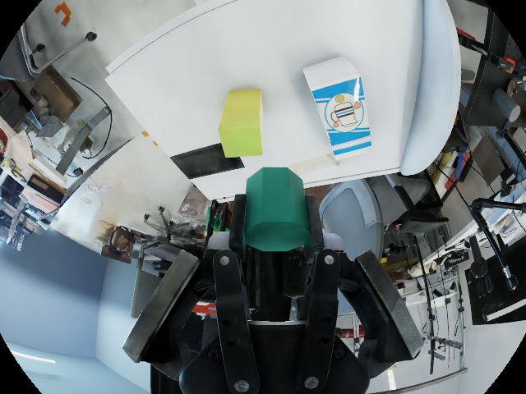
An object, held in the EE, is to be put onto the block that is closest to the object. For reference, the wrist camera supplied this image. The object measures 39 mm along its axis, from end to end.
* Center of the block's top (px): (240, 143)
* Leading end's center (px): (274, 186)
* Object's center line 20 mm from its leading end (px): (275, 211)
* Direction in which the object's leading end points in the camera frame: [0.01, -0.78, 0.62]
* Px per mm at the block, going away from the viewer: 1.0
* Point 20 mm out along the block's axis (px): (238, 163)
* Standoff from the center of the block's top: 30.5 mm
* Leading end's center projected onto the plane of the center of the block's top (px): (273, 155)

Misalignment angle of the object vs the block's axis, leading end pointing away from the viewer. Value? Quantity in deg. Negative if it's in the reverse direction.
5

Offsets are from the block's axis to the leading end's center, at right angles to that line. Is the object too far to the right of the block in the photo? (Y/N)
Y

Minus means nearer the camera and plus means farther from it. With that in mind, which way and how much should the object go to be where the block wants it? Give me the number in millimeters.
-11.2 mm

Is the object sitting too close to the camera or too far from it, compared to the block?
Too far
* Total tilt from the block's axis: 5°
